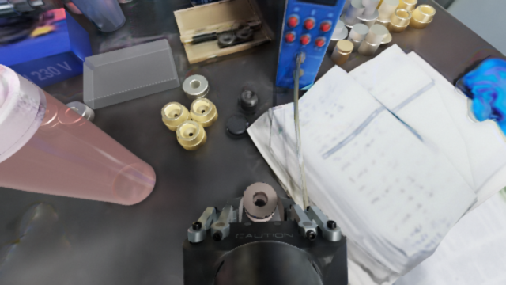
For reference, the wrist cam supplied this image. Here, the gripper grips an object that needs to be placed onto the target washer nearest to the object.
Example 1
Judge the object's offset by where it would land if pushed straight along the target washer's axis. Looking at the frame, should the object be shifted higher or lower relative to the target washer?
Lower

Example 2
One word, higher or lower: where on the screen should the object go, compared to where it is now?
lower
